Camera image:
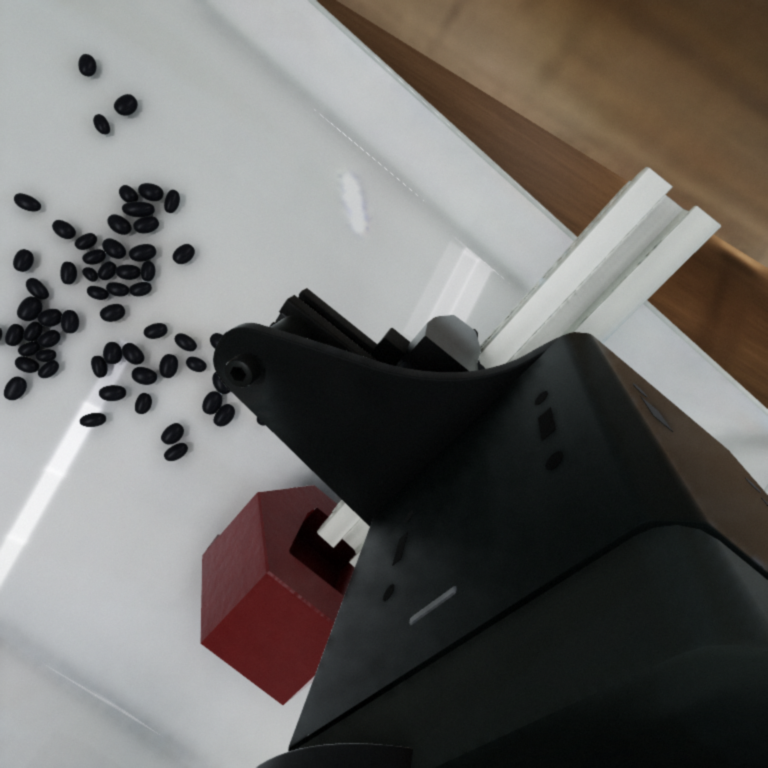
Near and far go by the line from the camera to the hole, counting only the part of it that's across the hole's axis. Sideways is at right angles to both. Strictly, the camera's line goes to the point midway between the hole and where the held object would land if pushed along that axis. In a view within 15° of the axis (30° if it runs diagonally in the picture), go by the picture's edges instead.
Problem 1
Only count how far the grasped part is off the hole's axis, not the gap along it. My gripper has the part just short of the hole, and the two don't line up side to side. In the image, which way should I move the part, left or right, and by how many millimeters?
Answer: Left, 2.5 mm
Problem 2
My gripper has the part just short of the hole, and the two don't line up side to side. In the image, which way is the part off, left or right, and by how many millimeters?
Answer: Right, 2.5 mm
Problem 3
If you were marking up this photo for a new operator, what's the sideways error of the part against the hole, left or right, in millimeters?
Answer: Right, 2.5 mm
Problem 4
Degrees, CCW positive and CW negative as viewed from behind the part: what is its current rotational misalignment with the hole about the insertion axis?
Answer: -8°
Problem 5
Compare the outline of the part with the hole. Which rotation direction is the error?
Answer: Clockwise
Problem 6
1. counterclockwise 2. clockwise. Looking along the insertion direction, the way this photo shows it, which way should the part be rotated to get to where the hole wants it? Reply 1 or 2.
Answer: 1
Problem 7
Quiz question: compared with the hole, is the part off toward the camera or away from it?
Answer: Away from it
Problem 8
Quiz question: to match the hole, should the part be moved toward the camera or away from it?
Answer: Toward it
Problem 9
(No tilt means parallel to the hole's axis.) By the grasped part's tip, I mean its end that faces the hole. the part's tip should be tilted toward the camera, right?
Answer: yes
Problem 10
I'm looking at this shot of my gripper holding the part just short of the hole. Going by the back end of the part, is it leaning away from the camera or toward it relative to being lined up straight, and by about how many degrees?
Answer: Toward the camera, 5°
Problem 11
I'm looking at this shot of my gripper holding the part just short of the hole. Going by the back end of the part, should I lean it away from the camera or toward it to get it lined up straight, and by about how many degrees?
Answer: Away from the camera, 5°
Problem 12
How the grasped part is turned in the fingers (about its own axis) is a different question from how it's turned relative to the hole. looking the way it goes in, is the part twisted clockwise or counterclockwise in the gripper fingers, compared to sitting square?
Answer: clockwise
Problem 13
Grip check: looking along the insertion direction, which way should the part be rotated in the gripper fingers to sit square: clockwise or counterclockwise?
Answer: Counterclockwise
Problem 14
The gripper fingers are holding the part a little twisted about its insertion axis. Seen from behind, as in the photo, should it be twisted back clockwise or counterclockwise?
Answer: Counterclockwise
